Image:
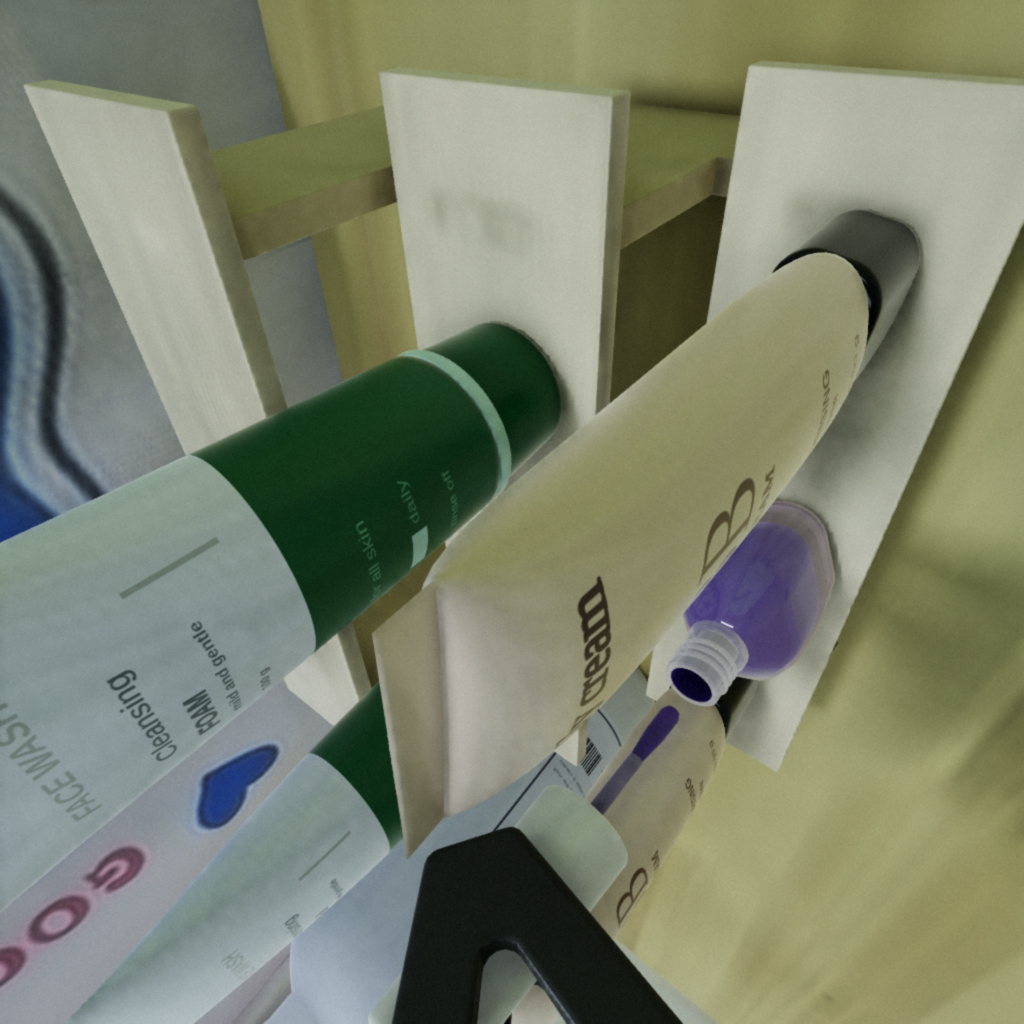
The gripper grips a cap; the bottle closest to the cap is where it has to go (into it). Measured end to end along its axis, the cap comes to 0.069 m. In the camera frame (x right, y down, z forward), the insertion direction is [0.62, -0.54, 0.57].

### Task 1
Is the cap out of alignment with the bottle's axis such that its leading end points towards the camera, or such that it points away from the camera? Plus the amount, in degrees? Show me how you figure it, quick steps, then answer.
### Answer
If it were straight, the cap would be seen about 58° from end-on
It's seen about 59° from end-on
Its back end leans 59 - 58 = 1° away from the camera, so its leading end points towards the camera
Answer: 1 deg towards
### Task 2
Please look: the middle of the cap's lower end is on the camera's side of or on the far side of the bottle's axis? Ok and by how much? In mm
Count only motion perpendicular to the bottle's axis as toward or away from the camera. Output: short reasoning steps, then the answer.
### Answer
Leading end at [672, 711], bottle at [690, 685]
Gap along the axis ≈ 12.7 mm
Pushed straight in, it lands at [703, 665]
Its miss has a component of 23.5 px towards the camera
Scale that way ≈ 2.84 px/mm
Offset = 23.5 / 2.84 = 8.3 mm
Answer: 8.3 mm to the camera's side
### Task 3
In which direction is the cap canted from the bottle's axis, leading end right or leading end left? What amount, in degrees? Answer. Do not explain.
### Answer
3 deg right
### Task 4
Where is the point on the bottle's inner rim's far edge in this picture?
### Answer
[683, 695]
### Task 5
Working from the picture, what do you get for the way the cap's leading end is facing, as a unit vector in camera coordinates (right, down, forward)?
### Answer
[0.66, -0.52, 0.55]
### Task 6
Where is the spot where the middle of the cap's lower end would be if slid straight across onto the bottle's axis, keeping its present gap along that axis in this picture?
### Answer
[660, 729]
